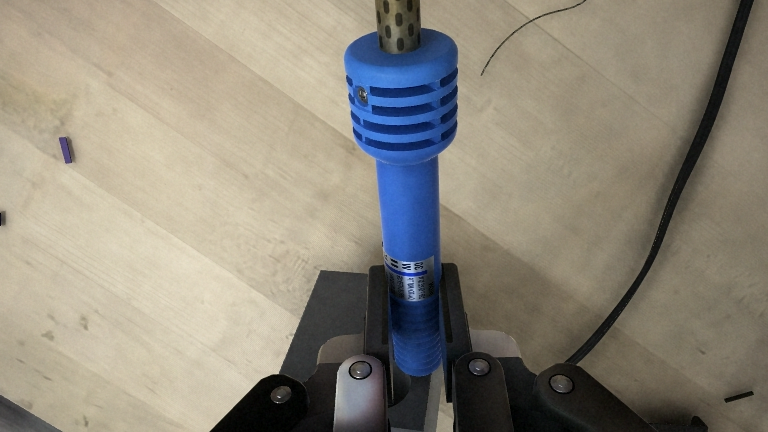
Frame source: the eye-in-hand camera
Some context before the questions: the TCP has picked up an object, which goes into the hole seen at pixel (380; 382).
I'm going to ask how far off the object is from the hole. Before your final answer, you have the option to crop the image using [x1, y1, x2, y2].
[290, 172, 550, 432]
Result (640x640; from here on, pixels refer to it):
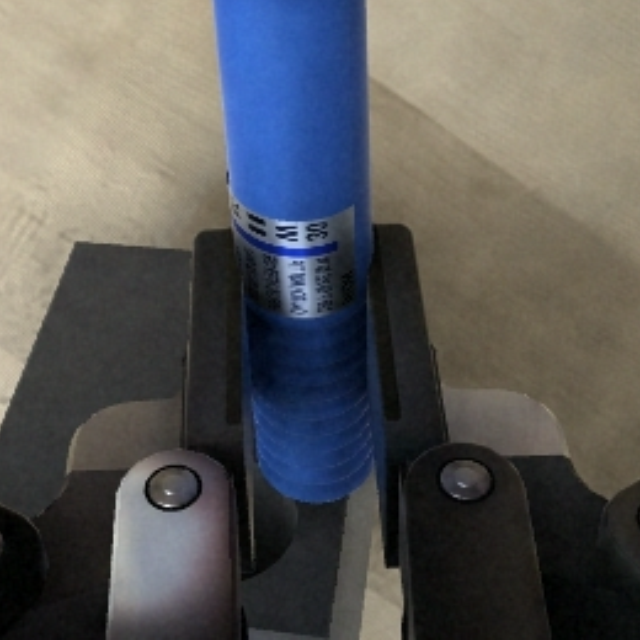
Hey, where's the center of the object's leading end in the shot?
(316, 454)
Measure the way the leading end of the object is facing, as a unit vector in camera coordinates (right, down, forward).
[0.08, 0.78, 0.62]
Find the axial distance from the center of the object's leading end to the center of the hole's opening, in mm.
11.3 mm
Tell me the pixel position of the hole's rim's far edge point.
(219, 457)
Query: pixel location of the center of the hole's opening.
(222, 517)
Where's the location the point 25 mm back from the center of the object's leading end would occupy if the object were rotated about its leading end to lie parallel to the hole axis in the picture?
(310, 330)
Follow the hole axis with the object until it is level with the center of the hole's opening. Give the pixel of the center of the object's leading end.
(318, 504)
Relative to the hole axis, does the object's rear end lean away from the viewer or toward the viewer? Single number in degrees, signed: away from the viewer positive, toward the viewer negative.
-2
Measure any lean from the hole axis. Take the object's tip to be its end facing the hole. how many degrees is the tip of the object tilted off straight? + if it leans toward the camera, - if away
-2°
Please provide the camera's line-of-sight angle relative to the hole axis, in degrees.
36°
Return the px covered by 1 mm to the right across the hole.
6.9
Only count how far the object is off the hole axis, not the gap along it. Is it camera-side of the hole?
No.
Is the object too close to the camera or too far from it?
Too far
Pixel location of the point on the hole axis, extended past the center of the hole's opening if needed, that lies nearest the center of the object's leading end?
(216, 468)
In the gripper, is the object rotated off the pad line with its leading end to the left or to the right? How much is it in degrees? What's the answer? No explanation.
Right, 1°
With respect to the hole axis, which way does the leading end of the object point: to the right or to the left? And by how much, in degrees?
Right, 1°
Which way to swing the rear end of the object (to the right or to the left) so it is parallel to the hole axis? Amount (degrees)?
Right, 1°
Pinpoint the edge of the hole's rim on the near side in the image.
(225, 583)
